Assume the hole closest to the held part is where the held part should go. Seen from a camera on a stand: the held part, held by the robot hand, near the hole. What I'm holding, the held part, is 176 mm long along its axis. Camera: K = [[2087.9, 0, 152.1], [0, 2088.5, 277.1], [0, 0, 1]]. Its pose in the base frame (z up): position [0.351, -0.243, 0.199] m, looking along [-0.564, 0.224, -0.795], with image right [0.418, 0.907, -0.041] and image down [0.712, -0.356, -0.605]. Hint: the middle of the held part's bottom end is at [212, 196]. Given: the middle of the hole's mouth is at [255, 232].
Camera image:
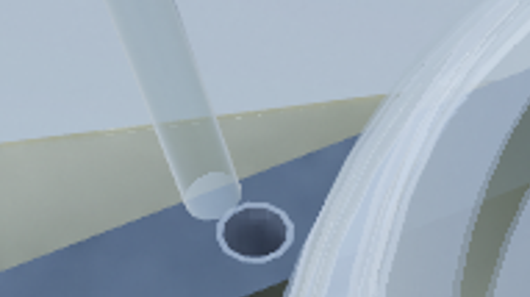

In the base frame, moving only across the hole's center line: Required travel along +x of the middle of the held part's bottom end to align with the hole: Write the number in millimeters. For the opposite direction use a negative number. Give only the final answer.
3.4

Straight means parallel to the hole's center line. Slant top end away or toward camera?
away

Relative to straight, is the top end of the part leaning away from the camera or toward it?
It leans 5 degrees toward the camera.

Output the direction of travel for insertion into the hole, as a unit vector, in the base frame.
[0.00, 0.00, -1.00]

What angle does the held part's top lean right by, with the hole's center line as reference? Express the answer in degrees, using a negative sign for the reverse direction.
-11

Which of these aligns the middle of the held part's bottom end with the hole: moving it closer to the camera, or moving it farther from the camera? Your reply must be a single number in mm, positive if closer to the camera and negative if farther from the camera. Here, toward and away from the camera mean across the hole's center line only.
1.8

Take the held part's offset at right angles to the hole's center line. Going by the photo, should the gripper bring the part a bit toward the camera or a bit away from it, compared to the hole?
A bit toward the camera, 1.8 mm.

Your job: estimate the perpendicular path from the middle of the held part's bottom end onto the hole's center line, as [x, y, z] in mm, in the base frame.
[3.4, 3.1, 0.0]

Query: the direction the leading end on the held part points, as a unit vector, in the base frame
[0.01, 0.21, -0.98]

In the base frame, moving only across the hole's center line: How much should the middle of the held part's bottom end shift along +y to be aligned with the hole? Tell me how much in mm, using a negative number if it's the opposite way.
3.1

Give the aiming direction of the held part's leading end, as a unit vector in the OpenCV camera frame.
[0.23, 0.53, 0.82]

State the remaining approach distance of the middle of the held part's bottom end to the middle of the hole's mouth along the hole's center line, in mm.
3.8 mm

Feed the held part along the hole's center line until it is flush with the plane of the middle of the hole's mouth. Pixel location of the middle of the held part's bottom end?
[213, 219]

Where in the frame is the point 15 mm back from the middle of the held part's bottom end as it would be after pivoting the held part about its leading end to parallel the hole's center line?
[210, 97]

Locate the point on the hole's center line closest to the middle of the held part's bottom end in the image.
[255, 208]
